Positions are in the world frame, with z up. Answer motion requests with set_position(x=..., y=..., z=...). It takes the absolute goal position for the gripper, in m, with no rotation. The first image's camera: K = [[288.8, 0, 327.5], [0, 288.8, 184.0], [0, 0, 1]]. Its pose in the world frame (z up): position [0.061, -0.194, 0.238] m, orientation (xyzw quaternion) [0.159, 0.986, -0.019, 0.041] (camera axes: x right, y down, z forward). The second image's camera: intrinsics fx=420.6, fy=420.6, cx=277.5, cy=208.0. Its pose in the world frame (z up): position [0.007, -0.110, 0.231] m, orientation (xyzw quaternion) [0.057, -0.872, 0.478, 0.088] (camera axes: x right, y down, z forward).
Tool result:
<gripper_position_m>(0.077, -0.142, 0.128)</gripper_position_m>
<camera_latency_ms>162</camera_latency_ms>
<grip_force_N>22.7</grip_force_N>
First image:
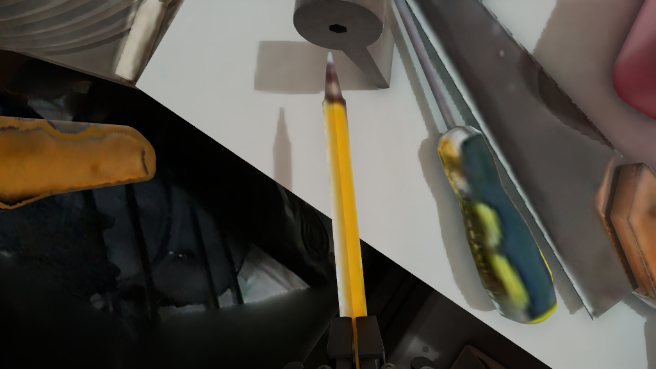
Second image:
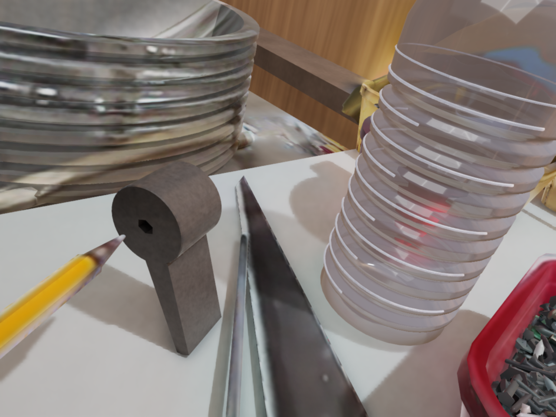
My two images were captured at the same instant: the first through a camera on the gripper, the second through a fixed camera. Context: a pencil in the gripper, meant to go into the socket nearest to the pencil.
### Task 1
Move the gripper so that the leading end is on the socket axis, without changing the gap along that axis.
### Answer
set_position(x=0.075, y=-0.141, z=0.128)
